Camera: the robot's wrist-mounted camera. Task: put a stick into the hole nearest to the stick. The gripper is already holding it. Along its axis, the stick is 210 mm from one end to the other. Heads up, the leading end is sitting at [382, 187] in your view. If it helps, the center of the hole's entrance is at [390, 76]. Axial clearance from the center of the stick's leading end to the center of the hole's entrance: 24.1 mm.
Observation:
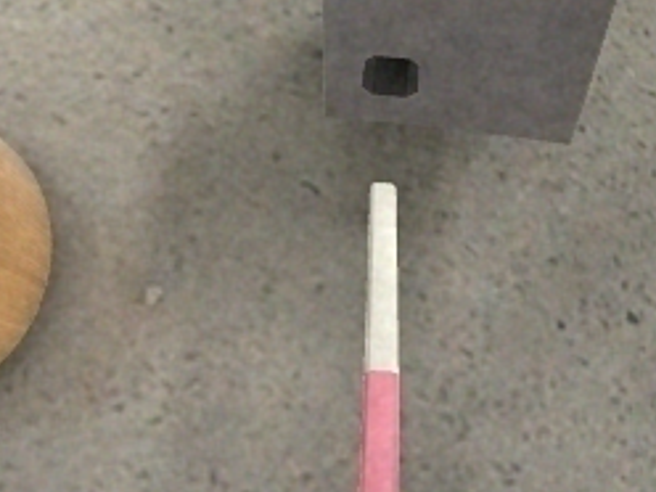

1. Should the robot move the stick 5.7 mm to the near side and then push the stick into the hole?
No. Swing the stick's back end 4° left, pivoting on its leading end. Then make that move, and guide it straight in.
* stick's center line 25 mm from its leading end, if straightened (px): [372, 299]
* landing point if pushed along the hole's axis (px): [390, 96]
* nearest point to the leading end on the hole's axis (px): [383, 168]
